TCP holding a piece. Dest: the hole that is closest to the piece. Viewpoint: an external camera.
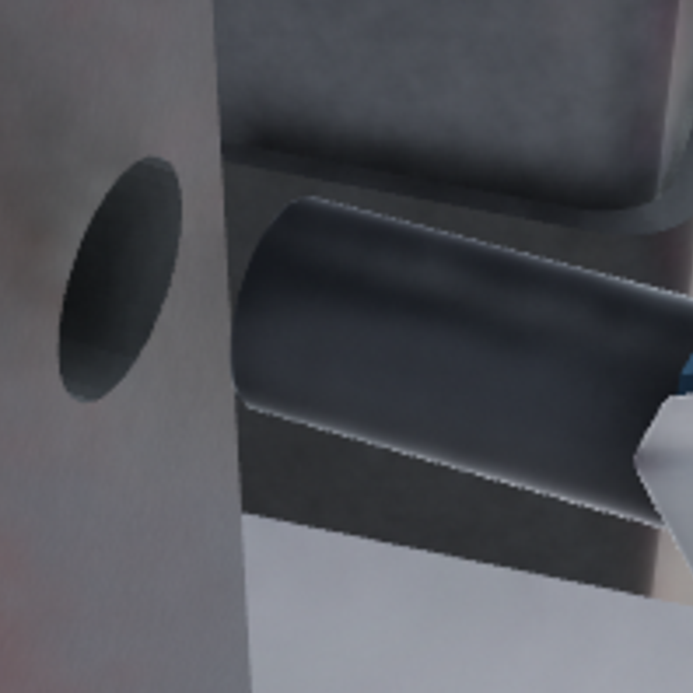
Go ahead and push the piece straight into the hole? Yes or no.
No. Move the piece 2 mm down in the image and 5 mm closer to the camera. Then slide it straight in.
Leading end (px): (255, 294)
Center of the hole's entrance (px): (122, 279)
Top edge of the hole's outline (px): (162, 156)
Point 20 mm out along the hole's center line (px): (404, 368)
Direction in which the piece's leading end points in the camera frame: [-0.93, -0.21, 0.31]
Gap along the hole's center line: 7 mm
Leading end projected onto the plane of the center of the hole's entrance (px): (155, 263)
